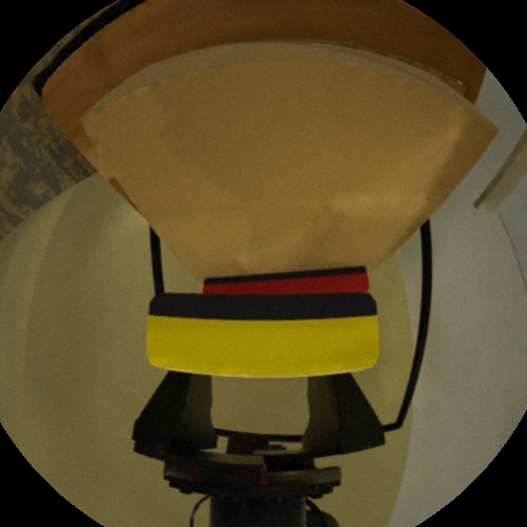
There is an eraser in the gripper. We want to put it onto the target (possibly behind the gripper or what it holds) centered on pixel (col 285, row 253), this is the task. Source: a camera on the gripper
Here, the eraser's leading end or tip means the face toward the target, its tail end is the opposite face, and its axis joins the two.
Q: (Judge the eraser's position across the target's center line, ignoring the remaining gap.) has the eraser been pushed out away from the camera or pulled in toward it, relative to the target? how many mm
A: pulled in toward the camera, 2.4 mm

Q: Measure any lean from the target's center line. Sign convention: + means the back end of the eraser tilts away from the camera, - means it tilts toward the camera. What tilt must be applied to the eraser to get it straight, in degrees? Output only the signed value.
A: -4

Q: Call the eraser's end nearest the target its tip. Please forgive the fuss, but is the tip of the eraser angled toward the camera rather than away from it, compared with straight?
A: Yes
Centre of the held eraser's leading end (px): (263, 315)
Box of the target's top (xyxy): [92, 62, 484, 296]
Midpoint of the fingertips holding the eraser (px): (261, 326)
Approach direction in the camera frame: [0.01, -0.92, 0.39]
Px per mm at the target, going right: 1.5
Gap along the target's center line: 0.0423 m
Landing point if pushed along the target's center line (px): (263, 252)
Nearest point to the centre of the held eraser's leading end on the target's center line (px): (288, 315)
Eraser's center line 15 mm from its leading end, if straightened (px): (262, 340)
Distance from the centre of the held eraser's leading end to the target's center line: 0.0153 m
